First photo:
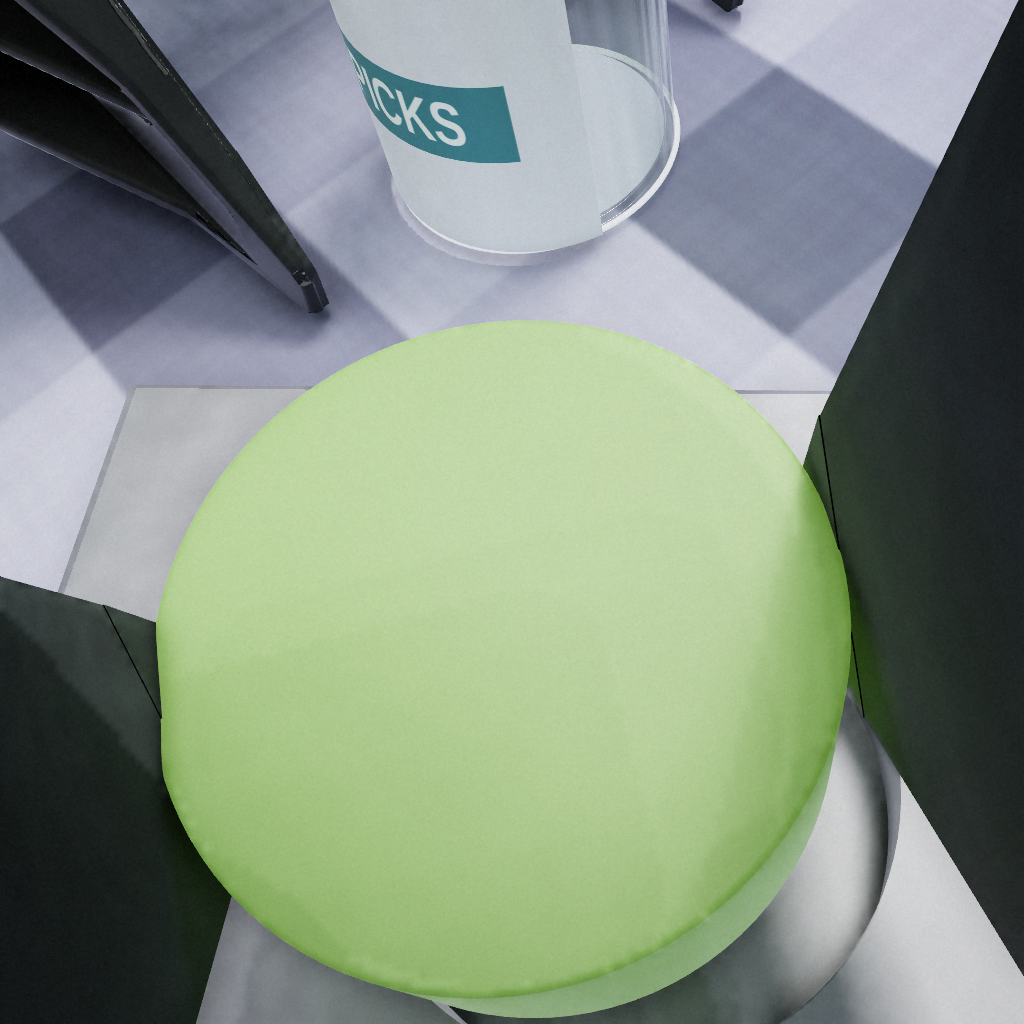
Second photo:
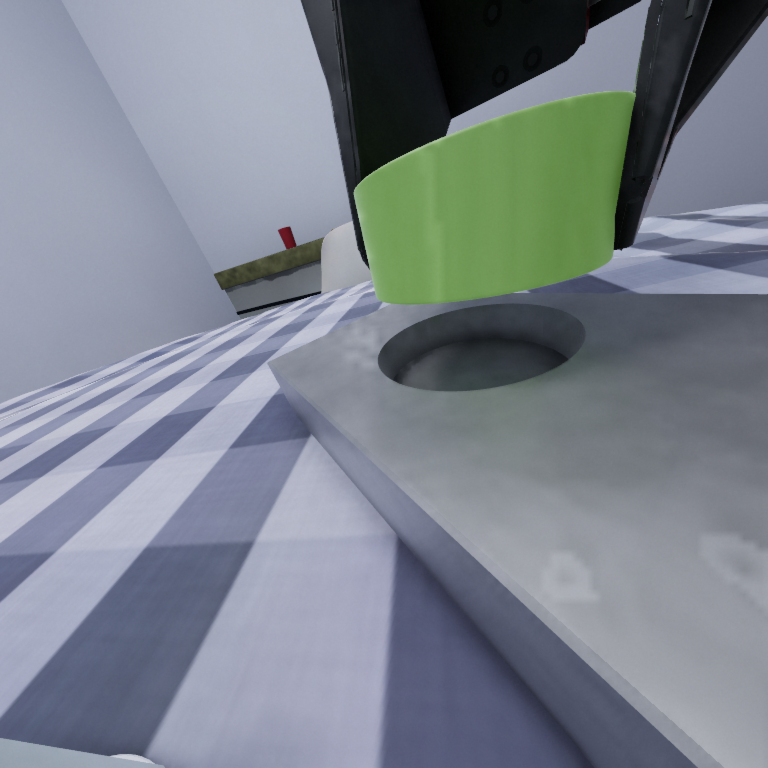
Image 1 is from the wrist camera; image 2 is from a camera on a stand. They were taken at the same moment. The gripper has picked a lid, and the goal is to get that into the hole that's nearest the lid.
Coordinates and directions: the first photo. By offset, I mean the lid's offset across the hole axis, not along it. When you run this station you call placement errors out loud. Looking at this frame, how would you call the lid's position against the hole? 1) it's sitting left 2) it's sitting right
1
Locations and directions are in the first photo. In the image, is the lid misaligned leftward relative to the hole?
Yes
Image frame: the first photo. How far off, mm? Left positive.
4.2 mm
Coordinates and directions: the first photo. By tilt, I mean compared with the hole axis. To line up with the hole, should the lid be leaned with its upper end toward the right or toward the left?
Its upper end should be leaned toward the right.
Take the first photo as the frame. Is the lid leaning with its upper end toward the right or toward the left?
Its upper end is leaning toward the left.
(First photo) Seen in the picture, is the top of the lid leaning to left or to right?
left
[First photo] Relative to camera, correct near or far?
Near
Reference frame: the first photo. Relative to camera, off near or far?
Far
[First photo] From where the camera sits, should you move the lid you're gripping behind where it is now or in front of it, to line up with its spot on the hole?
In front
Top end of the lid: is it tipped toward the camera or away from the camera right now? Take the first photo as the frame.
toward
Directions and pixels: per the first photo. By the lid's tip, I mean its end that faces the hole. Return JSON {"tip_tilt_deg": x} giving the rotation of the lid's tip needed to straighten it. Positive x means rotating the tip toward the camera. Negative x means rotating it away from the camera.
{"tip_tilt_deg": 3.7}
